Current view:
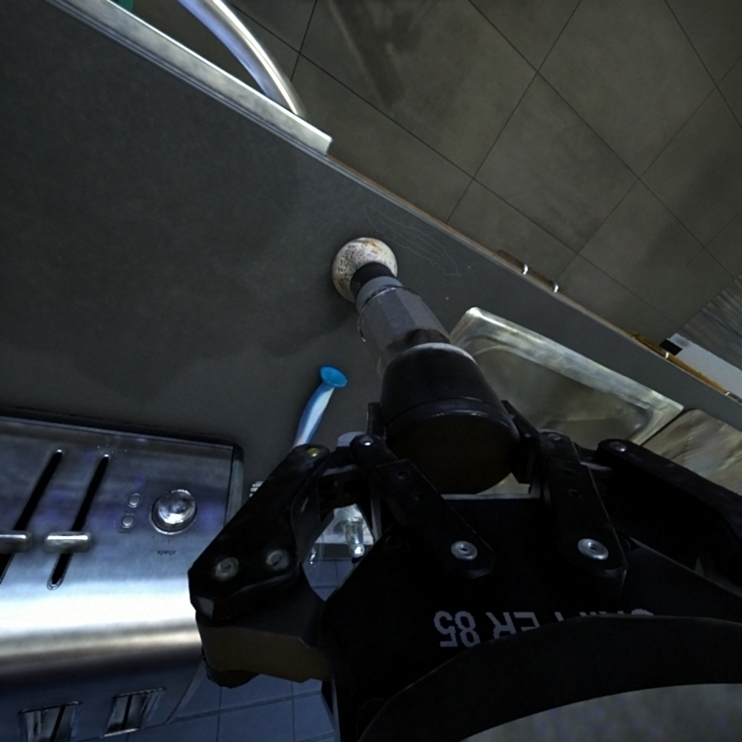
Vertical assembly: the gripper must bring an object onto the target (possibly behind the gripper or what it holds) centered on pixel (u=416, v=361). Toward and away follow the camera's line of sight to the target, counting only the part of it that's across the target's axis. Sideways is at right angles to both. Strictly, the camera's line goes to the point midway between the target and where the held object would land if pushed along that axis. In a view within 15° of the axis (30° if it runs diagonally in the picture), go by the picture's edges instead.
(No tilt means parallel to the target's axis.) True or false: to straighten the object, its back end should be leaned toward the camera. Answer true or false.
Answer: false
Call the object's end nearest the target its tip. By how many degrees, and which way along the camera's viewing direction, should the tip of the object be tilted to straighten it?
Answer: 6° toward the camera
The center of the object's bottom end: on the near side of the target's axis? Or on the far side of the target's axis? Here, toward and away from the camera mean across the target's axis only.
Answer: Near side
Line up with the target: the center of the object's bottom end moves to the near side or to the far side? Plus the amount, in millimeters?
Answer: Far side, 9.0 mm
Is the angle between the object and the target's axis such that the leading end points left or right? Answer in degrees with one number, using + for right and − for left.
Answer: 11
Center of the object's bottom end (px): (429, 381)
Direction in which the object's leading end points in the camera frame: [0.00, -0.63, 0.78]
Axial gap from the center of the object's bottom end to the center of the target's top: 28.5 mm
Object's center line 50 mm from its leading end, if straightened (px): (473, 458)
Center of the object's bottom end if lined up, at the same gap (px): (433, 392)
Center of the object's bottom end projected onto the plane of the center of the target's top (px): (412, 350)
